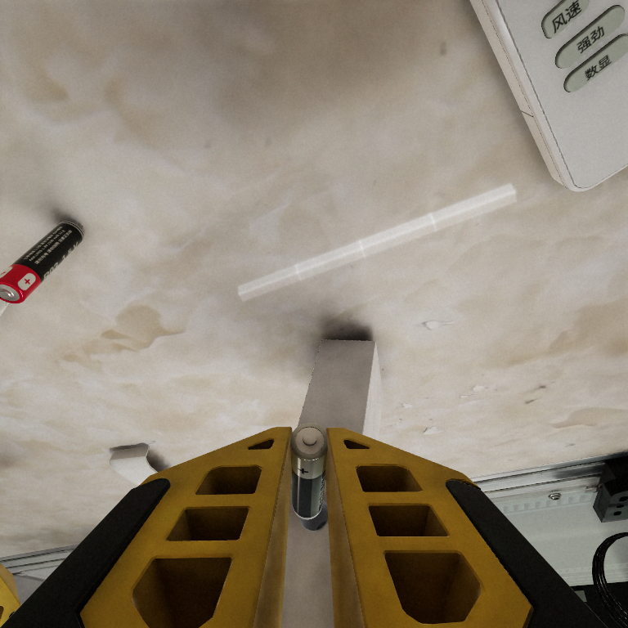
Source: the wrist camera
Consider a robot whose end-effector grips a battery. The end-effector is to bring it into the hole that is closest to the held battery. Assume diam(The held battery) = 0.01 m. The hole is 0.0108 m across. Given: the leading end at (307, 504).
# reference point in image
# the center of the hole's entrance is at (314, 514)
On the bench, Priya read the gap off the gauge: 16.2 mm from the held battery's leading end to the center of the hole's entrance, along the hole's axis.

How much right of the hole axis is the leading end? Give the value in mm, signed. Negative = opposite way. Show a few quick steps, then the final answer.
Leading end at (307, 504), hole at (314, 514)
Gap along the axis ≈ 16.2 mm
Pushed straight in, it lands at (317, 519)
Its miss has a component of 3.0 px right
Scale that way ≈ 2.67 px/mm
Offset = 3.0 / 2.67 = 1.1 mm
Final answer: 1.1

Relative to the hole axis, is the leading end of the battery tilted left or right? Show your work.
Leading end at (307, 504)
30 mm back along its center line: (308, 463)
If it were straight, that would be at (282, 465)
The difference has a component of 25.3 px right
At about 3.53 px/mm, that's 25.3 / 3.53 = 7.2 mm
Its tail end leans asin(7.2 / 30) = 14° that way, so its leading end points left
Final answer: Left
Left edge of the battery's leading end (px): (292, 503)
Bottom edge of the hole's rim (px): (314, 530)
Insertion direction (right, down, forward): [0.21, 0.72, 0.66]
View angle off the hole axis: 21°
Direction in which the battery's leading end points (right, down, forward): [-0.03, 0.75, 0.67]
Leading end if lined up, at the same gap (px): (304, 497)
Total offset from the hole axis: 2.3 mm
